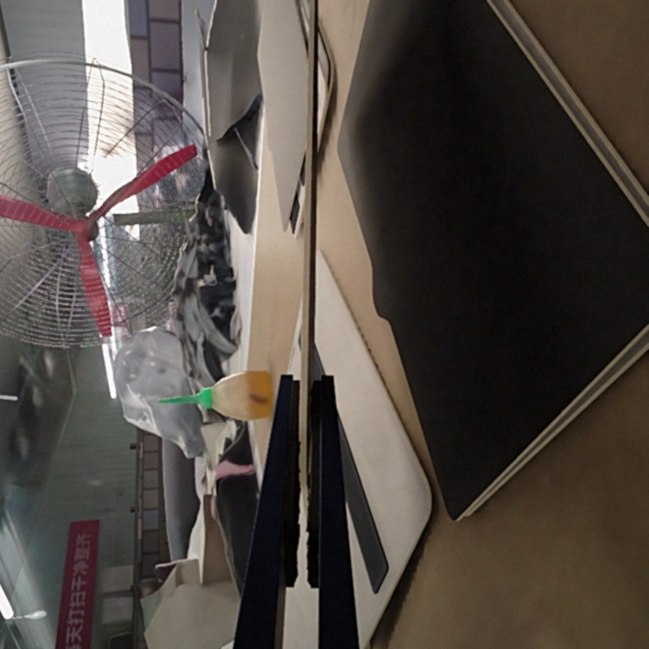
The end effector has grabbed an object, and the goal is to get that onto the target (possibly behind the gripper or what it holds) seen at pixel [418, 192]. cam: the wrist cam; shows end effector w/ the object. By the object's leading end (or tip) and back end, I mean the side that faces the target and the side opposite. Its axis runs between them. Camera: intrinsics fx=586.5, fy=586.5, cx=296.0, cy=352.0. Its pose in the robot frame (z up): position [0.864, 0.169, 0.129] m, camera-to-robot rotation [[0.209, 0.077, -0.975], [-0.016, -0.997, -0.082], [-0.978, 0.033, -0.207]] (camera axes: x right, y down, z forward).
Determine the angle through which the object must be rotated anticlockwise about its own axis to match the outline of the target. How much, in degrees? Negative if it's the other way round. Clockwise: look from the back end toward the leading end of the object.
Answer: 13

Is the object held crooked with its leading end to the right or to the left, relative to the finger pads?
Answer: right

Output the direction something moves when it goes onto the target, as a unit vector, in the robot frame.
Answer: [0.00, 0.00, -1.00]

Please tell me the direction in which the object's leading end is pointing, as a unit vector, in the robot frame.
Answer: [0.25, -0.02, -0.97]

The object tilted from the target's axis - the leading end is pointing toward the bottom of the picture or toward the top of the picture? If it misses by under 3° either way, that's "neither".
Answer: neither

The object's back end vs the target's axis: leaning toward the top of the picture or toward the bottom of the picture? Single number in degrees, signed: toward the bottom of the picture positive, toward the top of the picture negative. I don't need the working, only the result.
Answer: 1

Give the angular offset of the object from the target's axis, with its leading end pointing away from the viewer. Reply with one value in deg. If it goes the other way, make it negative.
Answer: -14

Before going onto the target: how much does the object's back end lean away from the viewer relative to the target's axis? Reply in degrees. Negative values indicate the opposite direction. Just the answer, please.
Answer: 14

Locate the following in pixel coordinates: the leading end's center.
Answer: (315, 213)

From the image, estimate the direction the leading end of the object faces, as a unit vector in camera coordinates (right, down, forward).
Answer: [1.00, 0.01, -0.04]

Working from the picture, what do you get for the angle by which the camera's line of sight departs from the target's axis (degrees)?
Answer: 67°

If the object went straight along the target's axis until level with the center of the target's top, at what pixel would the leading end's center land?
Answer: (418, 215)
